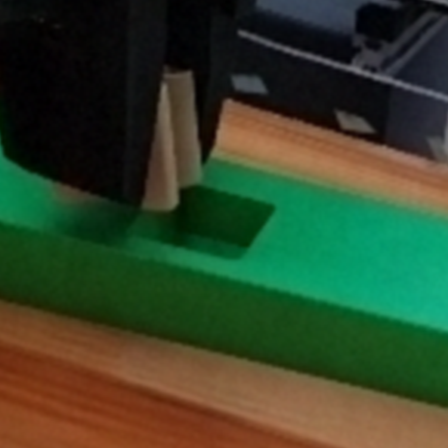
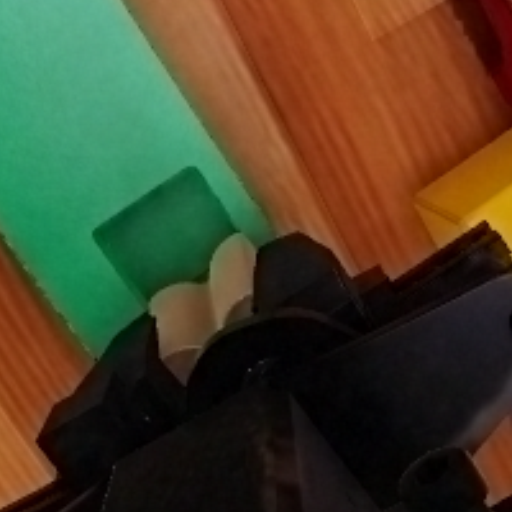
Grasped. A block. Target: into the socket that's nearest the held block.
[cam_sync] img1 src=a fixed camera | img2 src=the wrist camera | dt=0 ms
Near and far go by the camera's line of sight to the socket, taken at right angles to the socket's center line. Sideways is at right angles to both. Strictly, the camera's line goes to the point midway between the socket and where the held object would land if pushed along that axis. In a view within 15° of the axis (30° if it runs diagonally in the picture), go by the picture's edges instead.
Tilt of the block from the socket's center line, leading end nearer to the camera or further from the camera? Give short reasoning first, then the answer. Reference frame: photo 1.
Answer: Leading end at [132, 188]
10 mm back along its center line: [126, 144]
If it were straight, that would be at [127, 148]
The difference has a component of 4.6 px further from the camera
At about 2.26 px/mm, that's 4.6 / 2.26 = 2.0 mm
Its tail end leans asin(2.0 / 10) = 12° that way, so its leading end points nearer to the camera
So: nearer

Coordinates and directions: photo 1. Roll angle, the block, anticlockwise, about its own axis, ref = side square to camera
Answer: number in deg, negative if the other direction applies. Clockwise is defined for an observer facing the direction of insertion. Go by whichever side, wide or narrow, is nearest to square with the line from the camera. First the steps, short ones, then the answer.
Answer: Across its leading end, its midline runs from [75, 182] to [189, 194]
Square to the camera, that would run from [70, 189] to [191, 187]
So it's rolled about 22° clockwise
So: -22

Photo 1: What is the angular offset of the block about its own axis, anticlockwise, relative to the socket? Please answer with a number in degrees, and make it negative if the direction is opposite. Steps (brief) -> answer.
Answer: Across its leading end, its midline runs from [75, 182] to [189, 194]
Matched to the socket, that would run from [79, 180] to [186, 197]
So it's rolled about 8° anticlockwise
So: 8

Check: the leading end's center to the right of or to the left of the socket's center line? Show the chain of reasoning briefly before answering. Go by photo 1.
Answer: Leading end at [132, 188], socket at [204, 218]
Gap along the axis ≈ 4.9 mm
Pushed straight in, it lands at [135, 207]
Its miss has a component of 68.5 px to the left
Scale that way ≈ 4.69 px/mm
Offset = 68.5 / 4.69 = 14.6 mm
So: left
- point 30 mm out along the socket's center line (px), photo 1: [197, 93]
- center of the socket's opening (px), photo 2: [176, 248]
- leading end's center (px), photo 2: [230, 304]
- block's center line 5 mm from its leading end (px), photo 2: [232, 316]
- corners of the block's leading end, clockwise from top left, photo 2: [145, 300], [238, 228], [313, 306], [223, 374]
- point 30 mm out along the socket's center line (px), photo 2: [199, 292]
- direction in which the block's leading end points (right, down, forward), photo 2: [-0.14, -0.22, 0.97]
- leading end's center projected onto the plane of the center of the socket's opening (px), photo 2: [225, 297]
